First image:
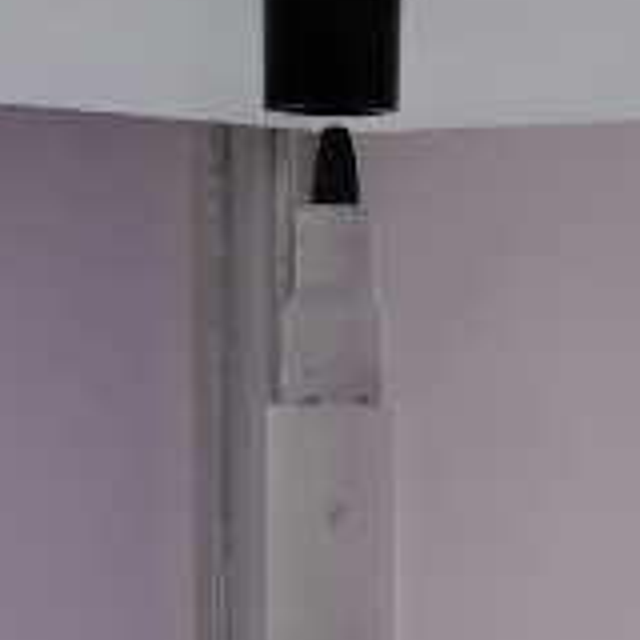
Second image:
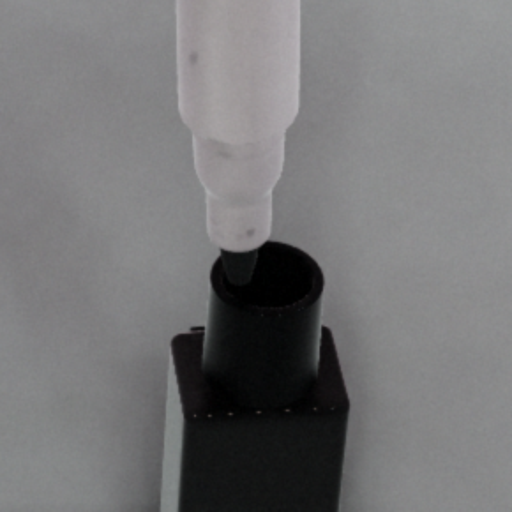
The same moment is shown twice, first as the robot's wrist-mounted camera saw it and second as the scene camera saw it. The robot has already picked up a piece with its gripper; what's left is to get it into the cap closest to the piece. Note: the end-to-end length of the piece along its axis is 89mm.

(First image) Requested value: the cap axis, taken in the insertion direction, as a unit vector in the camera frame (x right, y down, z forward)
[0.01, -0.97, -0.24]
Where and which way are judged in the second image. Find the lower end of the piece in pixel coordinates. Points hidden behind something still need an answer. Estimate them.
(239, 279)
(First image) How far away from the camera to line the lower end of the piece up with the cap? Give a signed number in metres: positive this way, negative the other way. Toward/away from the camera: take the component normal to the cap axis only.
0.003
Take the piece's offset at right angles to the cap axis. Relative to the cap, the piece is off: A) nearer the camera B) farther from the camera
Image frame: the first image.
A
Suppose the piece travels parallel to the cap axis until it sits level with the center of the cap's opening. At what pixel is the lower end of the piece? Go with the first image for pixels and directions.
(336, 108)
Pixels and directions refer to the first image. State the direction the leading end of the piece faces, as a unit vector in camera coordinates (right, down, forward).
[0.01, -0.99, -0.16]
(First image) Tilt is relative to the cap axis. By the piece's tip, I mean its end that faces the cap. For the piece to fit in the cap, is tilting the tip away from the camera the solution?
No
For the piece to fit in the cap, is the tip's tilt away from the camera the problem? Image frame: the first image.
Yes
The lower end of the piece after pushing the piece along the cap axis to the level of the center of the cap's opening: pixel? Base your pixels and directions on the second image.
(238, 290)
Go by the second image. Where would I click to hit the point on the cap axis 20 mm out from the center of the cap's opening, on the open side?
(283, 76)
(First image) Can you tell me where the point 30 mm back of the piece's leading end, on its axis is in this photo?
(333, 579)
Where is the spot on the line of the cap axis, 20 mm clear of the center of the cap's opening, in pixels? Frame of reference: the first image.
(329, 411)
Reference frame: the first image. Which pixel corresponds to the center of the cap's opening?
(331, 111)
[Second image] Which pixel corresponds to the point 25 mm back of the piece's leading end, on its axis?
(238, 36)
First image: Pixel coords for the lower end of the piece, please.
(335, 126)
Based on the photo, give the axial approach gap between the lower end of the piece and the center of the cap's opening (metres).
0.001 m
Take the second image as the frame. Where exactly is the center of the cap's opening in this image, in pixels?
(267, 276)
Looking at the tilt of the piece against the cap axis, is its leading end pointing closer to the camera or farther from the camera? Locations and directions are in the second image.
farther
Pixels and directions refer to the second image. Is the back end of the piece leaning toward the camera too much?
Yes
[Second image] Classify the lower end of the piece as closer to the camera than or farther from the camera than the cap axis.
closer
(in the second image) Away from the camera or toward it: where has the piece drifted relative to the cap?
Toward it
